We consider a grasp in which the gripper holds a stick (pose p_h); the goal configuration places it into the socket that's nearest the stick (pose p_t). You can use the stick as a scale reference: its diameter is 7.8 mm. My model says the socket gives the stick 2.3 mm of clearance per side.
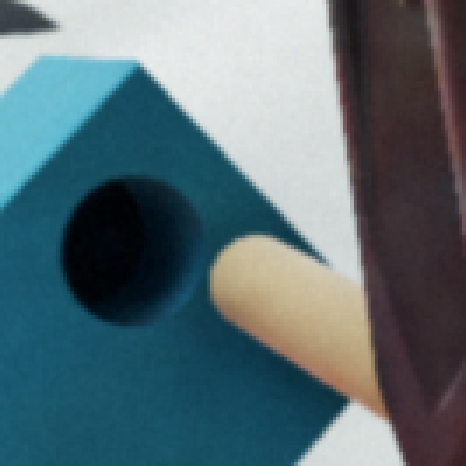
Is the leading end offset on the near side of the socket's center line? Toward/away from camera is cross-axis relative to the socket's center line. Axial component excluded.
no
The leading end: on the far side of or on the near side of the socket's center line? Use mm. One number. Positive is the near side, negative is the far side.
-9.8
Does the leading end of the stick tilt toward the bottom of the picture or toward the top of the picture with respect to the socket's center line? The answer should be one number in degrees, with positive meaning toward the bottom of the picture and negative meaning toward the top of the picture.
-6
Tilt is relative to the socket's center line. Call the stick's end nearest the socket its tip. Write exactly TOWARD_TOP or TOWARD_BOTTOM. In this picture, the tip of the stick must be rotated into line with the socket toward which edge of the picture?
TOWARD_BOTTOM
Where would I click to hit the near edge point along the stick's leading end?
[209, 268]
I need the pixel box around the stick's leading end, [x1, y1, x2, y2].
[207, 233, 295, 325]
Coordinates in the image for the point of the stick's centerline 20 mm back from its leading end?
[347, 335]
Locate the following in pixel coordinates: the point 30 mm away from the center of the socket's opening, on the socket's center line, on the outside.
[280, 290]
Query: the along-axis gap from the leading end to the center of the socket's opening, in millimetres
1.9 mm
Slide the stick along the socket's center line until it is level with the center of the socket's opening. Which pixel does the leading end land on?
[243, 277]
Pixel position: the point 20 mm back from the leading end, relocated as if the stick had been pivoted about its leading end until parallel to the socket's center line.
[354, 306]
